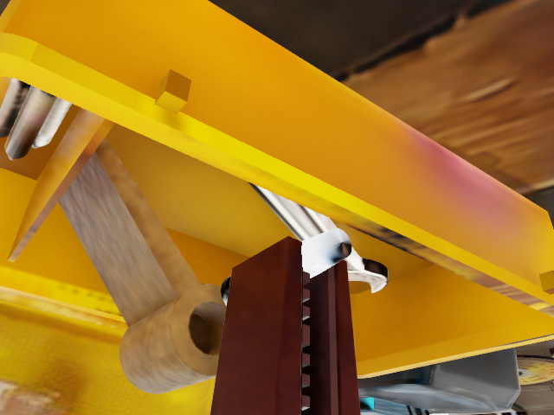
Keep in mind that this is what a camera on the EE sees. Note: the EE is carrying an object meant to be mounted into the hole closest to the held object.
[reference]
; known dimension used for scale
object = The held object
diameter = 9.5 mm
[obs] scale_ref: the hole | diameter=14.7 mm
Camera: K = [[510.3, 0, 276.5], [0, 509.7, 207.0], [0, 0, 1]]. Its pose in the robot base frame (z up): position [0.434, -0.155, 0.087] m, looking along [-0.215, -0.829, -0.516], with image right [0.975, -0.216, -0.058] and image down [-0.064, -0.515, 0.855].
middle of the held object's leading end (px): (236, 293)
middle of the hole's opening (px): (213, 327)
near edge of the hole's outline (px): (190, 338)
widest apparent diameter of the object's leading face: 37 px
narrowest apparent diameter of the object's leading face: 28 px
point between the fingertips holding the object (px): (288, 268)
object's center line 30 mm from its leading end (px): (313, 255)
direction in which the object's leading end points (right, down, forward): [-0.63, 0.39, 0.67]
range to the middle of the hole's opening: 14.4 cm
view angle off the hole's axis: 32.0°
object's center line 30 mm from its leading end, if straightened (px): (307, 256)
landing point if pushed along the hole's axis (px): (213, 305)
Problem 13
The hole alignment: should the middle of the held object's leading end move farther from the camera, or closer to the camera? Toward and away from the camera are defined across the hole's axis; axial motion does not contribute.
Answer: closer
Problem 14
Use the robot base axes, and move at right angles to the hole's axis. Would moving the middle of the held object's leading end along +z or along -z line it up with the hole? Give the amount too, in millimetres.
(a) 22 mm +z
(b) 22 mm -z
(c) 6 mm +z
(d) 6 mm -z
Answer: c
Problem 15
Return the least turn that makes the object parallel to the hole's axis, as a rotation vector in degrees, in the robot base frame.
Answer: [1, -1, 3]
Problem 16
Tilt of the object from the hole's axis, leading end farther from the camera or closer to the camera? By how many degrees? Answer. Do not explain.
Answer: closer, 3.7°
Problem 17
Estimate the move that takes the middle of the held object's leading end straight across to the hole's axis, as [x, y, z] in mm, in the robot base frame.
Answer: [0.4, -0.5, 6.4]
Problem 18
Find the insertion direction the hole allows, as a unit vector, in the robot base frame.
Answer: [-0.75, -0.67, 0.00]
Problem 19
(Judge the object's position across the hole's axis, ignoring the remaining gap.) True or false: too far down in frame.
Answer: False
